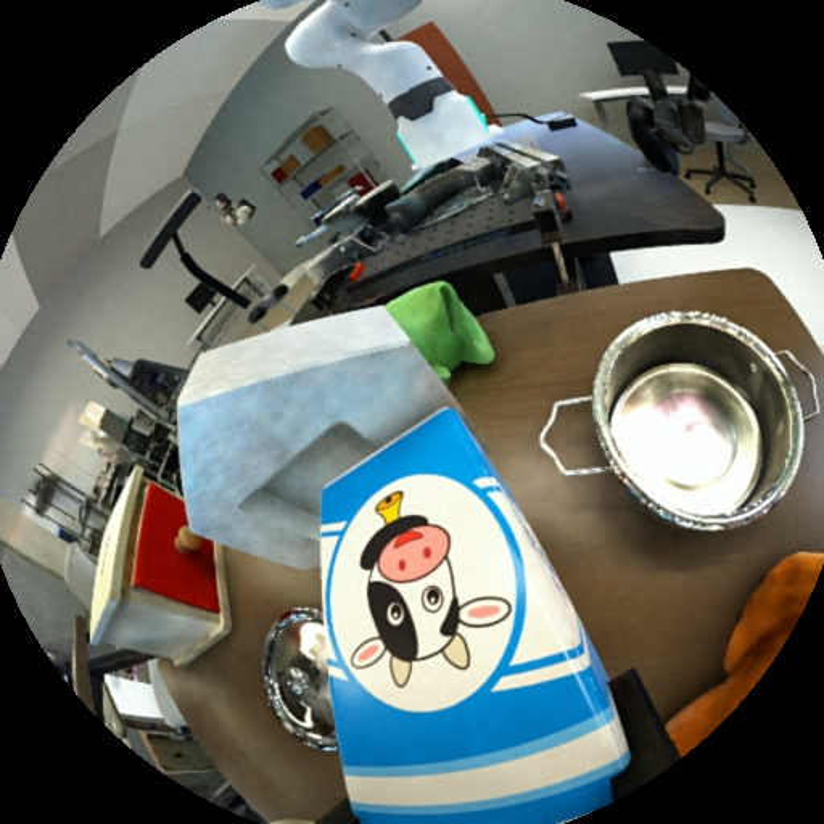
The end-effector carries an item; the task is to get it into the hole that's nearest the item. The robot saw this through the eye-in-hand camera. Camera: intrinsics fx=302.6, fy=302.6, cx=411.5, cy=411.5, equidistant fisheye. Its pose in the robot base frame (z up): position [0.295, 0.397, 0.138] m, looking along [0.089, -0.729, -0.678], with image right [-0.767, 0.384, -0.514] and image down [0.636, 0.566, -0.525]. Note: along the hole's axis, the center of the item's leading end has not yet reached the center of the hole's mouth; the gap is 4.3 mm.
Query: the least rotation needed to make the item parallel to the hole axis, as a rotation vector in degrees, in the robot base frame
[-10, 1, 3]
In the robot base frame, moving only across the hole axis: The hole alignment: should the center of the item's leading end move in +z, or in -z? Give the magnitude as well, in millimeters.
+z, 11.2 mm
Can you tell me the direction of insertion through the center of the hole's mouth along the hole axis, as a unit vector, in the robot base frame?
[-0.07, -1.00, 0.00]
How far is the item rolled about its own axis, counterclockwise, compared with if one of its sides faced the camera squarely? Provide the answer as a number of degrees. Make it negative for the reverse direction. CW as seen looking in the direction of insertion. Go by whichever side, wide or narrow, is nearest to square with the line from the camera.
20.8
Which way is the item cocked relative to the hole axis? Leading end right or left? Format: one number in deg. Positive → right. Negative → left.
7.0
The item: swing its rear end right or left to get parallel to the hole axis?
Right
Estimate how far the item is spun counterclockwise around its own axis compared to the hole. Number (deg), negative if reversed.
-1.4
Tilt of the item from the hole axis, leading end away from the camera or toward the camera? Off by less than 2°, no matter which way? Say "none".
Away
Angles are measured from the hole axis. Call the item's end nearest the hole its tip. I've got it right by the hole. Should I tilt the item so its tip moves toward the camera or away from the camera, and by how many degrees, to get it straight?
Tip toward the camera, 7.4°
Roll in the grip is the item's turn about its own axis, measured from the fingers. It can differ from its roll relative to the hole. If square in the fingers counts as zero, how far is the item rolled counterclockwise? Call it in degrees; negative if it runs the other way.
-1.4
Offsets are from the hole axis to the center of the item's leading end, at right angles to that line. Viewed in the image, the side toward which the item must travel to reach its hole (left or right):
Left
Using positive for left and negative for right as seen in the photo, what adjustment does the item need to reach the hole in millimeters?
+23.1 mm
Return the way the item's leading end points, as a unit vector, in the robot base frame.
[-0.11, -0.98, -0.17]
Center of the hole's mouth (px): x=335, y=499
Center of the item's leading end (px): x=420, y=486
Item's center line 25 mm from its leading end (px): x=445, y=566
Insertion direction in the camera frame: [-0.33, -0.61, 0.72]
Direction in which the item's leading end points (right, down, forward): [-0.20, -0.54, 0.82]
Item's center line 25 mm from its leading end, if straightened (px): x=458, y=566
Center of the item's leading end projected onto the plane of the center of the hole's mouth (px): x=415, y=474
